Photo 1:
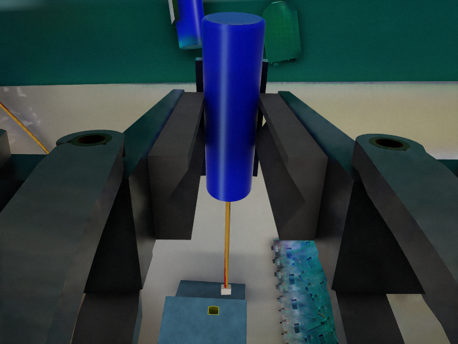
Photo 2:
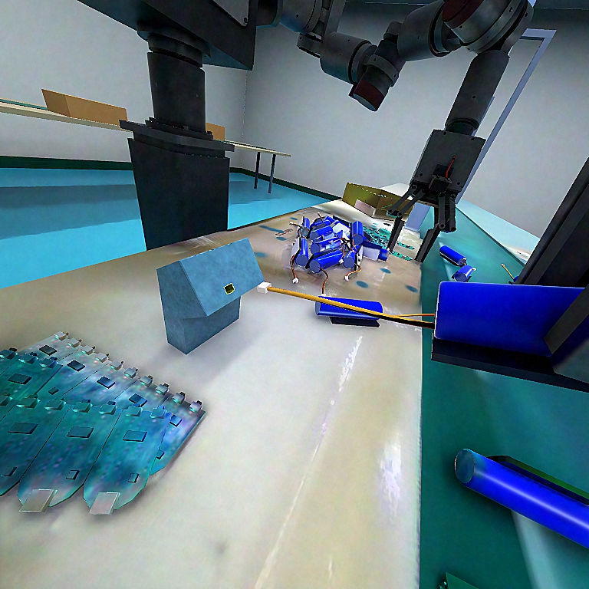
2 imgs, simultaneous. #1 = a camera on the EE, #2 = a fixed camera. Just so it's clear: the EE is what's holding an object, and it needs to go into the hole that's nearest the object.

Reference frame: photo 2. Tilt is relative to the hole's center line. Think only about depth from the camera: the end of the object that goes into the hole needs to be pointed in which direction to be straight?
Away from the camera

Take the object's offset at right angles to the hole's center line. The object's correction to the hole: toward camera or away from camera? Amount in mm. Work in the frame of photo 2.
Away from camera, 8 mm.

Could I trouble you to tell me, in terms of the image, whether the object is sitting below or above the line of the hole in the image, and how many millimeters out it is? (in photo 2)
Below, 2 mm

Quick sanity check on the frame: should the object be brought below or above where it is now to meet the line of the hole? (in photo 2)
Above

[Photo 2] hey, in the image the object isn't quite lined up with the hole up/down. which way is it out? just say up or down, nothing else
down

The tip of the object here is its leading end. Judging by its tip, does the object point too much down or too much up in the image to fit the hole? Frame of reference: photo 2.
up
